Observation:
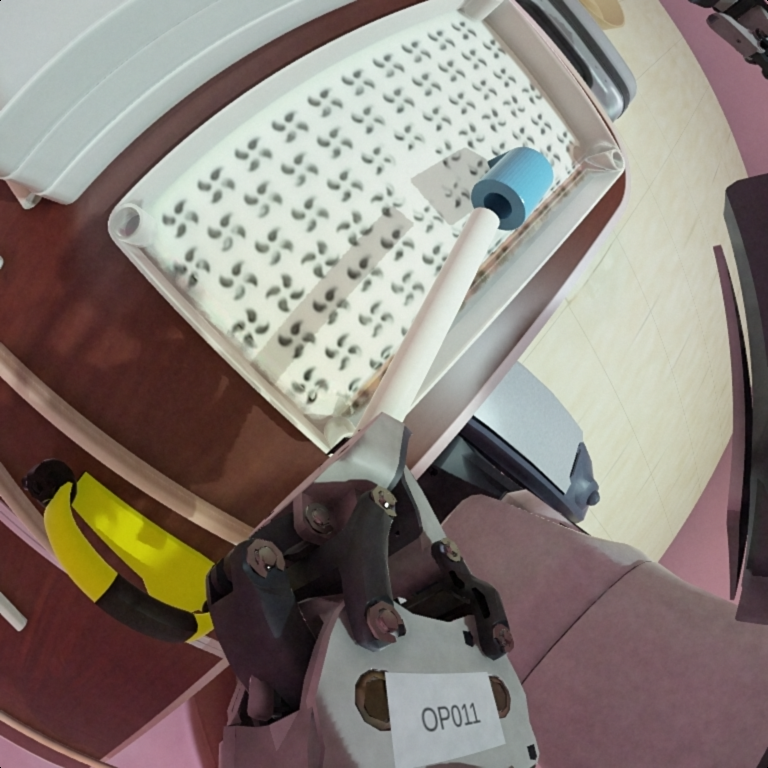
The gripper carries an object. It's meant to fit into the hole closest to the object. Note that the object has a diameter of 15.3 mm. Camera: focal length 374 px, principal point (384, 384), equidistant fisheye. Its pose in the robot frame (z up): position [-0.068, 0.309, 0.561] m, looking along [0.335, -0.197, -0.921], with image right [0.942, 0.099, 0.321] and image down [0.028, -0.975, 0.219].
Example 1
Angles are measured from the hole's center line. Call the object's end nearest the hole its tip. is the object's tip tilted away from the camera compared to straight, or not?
no

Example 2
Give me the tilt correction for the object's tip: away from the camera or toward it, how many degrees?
Away from the camera, 3°

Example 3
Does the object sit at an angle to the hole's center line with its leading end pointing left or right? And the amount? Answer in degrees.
left, 10 degrees

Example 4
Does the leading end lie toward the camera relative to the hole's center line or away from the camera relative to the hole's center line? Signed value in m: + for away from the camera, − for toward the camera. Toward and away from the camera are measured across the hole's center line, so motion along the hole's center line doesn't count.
-0.0036

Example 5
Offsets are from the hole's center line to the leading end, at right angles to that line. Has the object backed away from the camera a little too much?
No

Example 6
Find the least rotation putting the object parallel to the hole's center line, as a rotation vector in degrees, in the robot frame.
[-1, -2, -10]

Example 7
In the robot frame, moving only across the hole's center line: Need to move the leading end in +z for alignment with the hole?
no

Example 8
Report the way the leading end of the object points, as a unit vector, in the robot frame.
[0.47, 0.85, -0.23]
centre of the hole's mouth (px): (497, 206)
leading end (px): (485, 218)
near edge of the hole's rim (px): (505, 197)
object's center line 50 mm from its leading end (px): (447, 293)

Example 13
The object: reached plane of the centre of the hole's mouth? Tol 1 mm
no
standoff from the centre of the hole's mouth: 0.0179 m
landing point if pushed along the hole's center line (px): (499, 201)
